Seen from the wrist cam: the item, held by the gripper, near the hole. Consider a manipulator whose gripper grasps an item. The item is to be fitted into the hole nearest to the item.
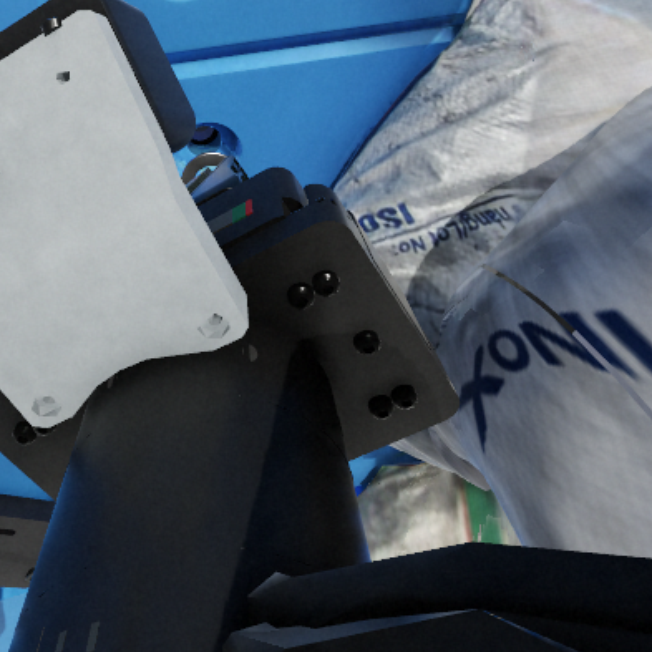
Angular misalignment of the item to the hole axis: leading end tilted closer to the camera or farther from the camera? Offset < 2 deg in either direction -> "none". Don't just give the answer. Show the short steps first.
If it were straight, the item would be seen about 34° from end-on
It's seen about 25° from end-on
Its back end leans 34 - 25 = 9° closer to the camera, so its leading end points farther from the camera
=> Farther

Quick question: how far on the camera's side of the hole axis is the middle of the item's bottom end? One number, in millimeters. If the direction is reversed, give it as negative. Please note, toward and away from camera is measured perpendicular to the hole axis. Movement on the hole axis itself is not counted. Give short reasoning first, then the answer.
Leading end at (211, 180), hole at (206, 154)
Gap along the axis ≈ 27.3 mm
Pushed straight in, it lands at (206, 152)
Its miss has a component of 2.7 px closer to the camera
Scale that way ≈ 1.57 px/mm
Offset = 2.7 / 1.57 = 1.7 mm
=> 1.7
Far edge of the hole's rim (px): (212, 185)
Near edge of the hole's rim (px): (200, 122)
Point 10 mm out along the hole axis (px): (208, 164)
